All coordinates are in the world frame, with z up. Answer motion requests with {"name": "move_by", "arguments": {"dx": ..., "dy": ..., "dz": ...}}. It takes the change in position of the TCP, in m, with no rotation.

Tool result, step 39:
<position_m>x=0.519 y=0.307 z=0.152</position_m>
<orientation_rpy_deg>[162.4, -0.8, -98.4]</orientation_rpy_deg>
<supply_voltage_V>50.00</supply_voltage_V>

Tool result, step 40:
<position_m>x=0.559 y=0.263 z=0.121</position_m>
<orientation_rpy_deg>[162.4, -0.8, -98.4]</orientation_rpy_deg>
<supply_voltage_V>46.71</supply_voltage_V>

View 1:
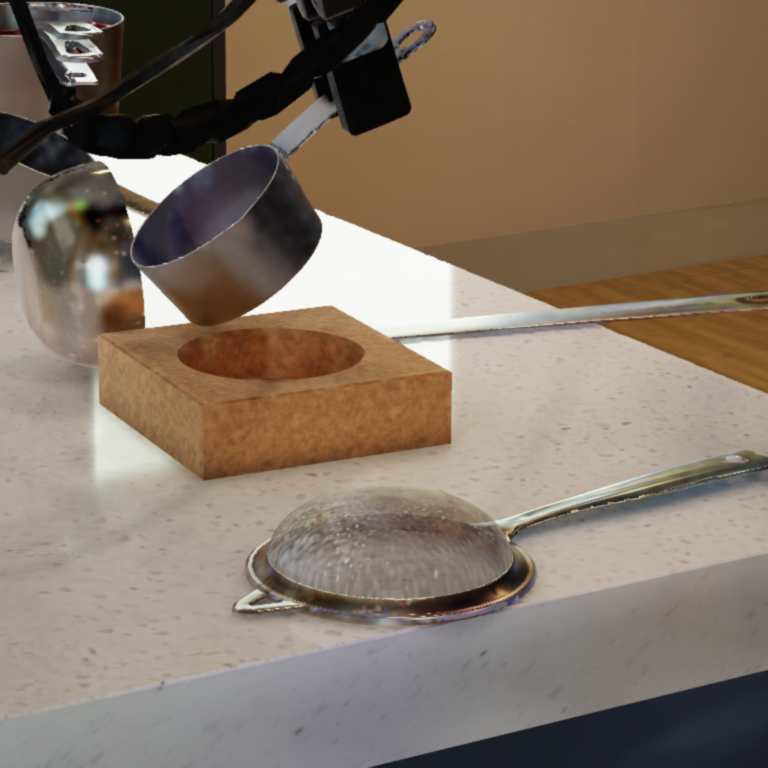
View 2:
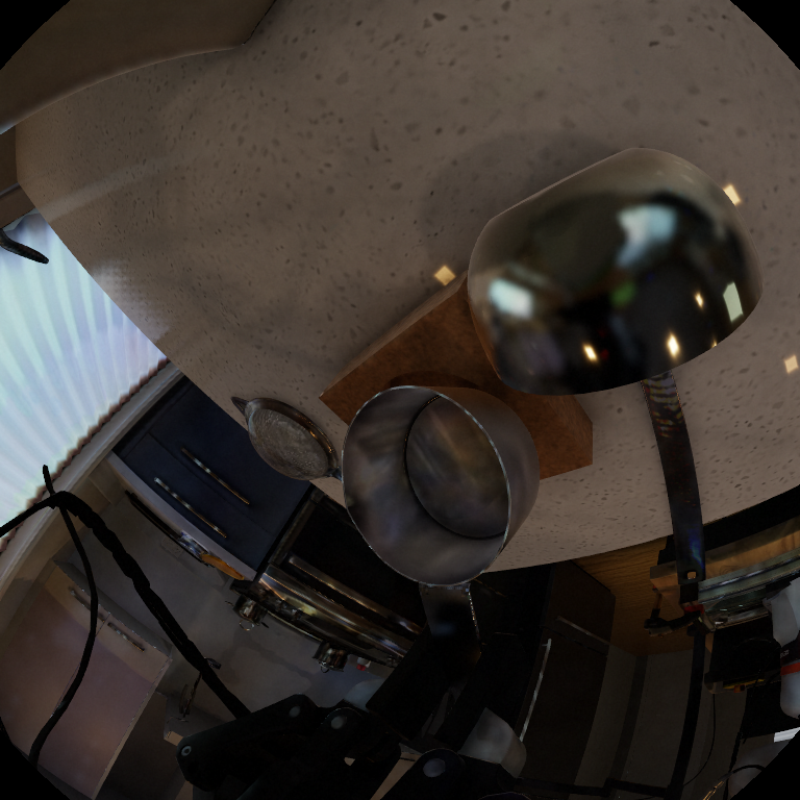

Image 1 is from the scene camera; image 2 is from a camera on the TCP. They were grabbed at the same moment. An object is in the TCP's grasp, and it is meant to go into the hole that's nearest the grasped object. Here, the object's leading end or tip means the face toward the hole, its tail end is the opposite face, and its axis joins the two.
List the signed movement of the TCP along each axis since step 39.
x=0.040 y=-0.044 z=-0.031
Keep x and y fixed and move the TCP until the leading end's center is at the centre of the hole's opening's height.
{"name": "move_by", "arguments": {"dx": 0.000, "dy": 0.000, "dz": -0.021}}
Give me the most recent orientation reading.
[162.4, -0.8, -98.4]
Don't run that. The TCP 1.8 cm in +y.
{"name": "move_by", "arguments": {"dx": 0.000, "dy": 0.018, "dz": 0.000}}
